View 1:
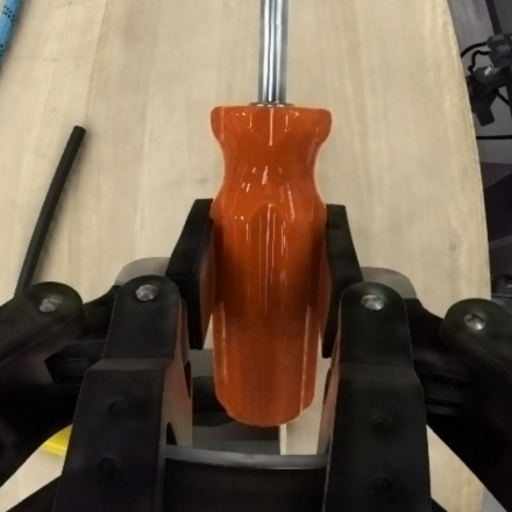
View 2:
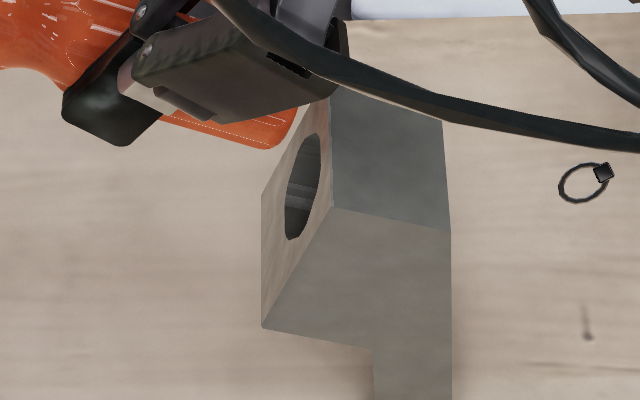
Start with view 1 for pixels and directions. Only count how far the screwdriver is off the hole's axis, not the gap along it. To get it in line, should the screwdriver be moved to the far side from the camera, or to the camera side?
To the far side from the camera, 13.5 mm.
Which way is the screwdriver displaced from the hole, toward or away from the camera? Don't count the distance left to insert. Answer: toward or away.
toward
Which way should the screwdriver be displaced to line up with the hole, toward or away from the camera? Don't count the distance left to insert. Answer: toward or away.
away
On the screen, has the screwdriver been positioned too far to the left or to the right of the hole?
It has been positioned too far to the right.
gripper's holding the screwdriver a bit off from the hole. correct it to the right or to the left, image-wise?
to the left
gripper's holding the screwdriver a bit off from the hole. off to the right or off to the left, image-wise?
to the right
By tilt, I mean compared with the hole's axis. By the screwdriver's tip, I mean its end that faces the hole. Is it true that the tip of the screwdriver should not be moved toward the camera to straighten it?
No
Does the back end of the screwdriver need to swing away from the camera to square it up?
Yes
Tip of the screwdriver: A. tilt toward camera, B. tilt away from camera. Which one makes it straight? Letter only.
A
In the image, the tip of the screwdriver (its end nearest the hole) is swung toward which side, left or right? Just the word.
left
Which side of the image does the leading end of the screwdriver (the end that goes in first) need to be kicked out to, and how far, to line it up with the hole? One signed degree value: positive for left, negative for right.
-4°
